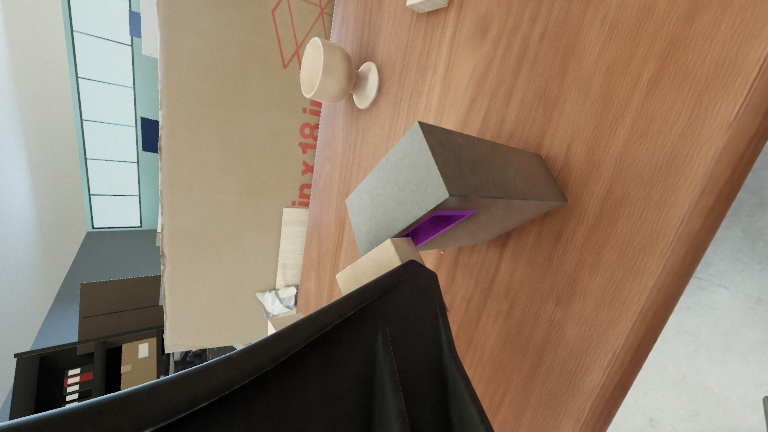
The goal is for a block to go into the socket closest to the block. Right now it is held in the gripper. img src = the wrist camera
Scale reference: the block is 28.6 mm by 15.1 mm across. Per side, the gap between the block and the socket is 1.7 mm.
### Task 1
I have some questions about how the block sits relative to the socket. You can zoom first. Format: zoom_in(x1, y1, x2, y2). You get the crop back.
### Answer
zoom_in(240, 30, 560, 350)
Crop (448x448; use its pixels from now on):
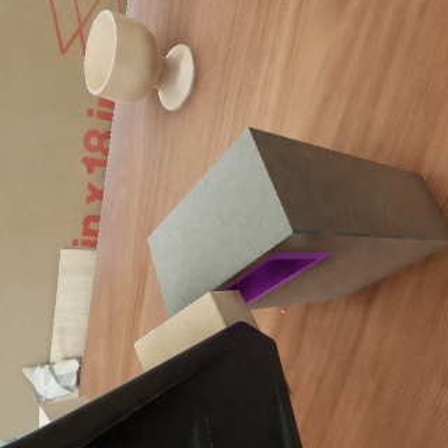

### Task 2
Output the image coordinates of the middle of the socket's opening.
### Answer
(255, 285)

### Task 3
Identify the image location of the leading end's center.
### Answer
(185, 316)

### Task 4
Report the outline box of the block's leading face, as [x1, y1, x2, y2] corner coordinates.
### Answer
[132, 288, 239, 343]

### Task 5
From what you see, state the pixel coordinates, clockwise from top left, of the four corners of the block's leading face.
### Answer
(132, 343), (208, 291), (239, 288), (168, 336)

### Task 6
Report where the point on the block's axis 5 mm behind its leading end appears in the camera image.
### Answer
(193, 333)

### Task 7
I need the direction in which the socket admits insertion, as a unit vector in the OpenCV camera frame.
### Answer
[-0.29, -0.89, 0.35]

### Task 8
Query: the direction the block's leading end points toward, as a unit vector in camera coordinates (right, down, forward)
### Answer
[-0.42, -0.85, 0.32]

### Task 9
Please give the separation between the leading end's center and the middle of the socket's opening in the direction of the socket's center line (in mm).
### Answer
3.4

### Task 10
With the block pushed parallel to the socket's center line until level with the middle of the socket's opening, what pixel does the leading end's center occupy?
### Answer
(182, 304)

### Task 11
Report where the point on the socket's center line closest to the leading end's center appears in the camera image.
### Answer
(259, 296)

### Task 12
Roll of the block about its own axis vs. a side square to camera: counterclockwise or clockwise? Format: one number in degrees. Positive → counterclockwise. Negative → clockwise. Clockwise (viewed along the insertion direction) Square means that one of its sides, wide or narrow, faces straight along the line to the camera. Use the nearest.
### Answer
36

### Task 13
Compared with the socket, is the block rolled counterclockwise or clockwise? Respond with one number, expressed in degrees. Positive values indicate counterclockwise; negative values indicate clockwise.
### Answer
-16

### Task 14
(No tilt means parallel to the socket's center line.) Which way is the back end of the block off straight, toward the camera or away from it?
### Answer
Away from the camera, by 2°.

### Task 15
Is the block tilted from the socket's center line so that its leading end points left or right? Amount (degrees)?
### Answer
8° left

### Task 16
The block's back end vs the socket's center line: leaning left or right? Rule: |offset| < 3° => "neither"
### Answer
right

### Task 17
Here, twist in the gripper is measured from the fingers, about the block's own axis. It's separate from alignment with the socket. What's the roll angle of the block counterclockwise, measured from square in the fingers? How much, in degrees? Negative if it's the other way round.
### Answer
-6

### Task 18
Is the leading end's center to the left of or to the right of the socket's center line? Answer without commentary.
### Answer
left
